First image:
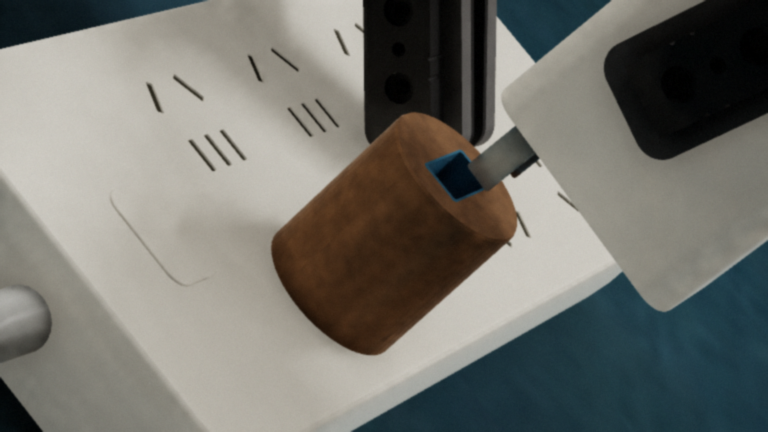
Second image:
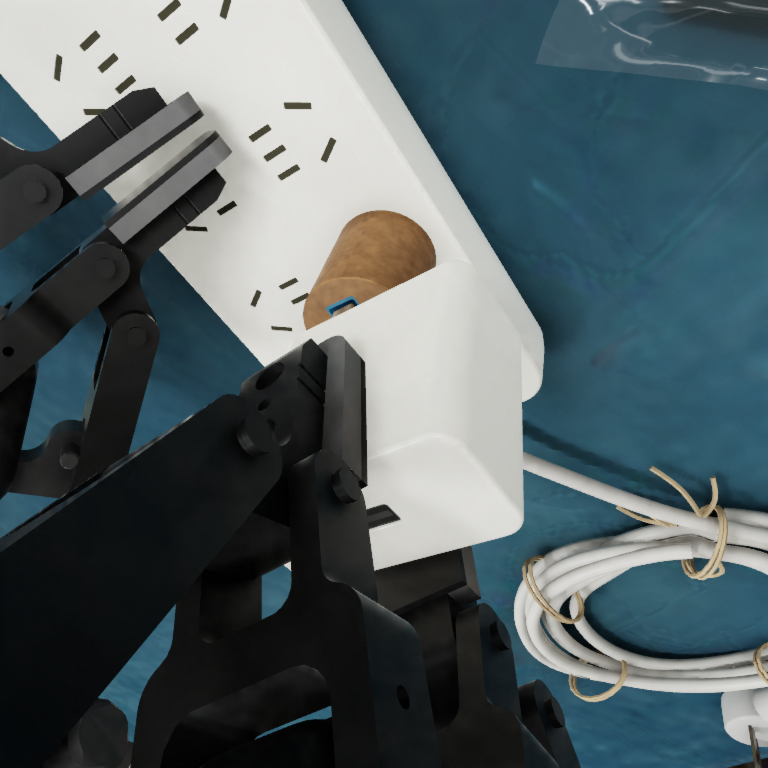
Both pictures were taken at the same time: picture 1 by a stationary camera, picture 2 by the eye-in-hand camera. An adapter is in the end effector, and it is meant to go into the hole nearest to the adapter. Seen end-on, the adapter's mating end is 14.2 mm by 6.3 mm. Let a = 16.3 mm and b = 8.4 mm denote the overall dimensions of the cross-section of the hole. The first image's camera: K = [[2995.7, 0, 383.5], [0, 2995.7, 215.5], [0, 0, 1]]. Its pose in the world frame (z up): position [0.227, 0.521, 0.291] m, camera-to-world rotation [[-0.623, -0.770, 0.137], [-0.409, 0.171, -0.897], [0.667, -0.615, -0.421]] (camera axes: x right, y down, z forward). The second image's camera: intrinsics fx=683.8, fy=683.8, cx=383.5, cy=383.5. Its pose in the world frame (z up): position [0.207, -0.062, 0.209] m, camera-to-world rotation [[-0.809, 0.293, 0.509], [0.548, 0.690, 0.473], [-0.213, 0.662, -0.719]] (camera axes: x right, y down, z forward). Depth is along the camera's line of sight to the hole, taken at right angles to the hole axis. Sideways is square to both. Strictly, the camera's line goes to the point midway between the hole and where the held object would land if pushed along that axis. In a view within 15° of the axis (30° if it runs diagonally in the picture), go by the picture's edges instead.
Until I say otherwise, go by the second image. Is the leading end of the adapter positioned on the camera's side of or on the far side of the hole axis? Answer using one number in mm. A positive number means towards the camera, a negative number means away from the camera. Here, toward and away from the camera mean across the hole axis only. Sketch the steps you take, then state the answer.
The second image: leading end at (358, 326), hole at (357, 326)
The first image: leading end at (490, 172), hole at (458, 175)
Let g be the gap along the axis, d the offset away from the second image's camera, and s the offset to the right in the second image
s ≈ 0.1 mm
In the second image it looks -0.2 mm out along the axis: 0.65 g + 0.76 d = -0.2
In the first image it looks 4.9 mm out along the axis: 0.92 g - 0.19 d - 0.35 s = 4.9
Solving: g = 4.5 mm, d = -4.1 mm
Answer: 4.1
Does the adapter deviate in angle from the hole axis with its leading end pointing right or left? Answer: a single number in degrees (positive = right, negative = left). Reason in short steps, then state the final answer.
Leading end at (358, 326)
10 mm back along its center line: (352, 351)
If it were straight, that would be at (349, 350)
The difference has a component of 3.1 px right
At about 4.04 px/mm, that's 3.1 / 4.04 = 0.8 mm
Its tail end leans asin(0.8 / 10) = 5° that way, so its leading end points left
Answer: -5
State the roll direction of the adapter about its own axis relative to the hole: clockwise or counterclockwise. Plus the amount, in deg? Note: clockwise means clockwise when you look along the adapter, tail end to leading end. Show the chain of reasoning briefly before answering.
Across its leading end, its midline runs from (342, 306) to (374, 345)
Matched to the hole, that would run from (342, 306) to (374, 345)
So it's rolled about 0°
Answer: 0°
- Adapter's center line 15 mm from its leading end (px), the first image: (547, 126)
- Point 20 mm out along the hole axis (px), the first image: (531, 108)
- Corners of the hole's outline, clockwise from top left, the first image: (427, 164), (460, 151), (488, 185), (455, 199)
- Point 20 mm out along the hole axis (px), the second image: (338, 375)
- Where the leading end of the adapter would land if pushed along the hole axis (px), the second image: (362, 315)
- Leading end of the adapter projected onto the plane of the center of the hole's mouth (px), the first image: (474, 187)
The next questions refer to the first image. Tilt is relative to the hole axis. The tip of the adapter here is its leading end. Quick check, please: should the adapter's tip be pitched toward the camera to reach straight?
Yes
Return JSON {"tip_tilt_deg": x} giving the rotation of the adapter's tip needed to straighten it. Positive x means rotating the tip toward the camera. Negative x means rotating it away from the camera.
{"tip_tilt_deg": 3}
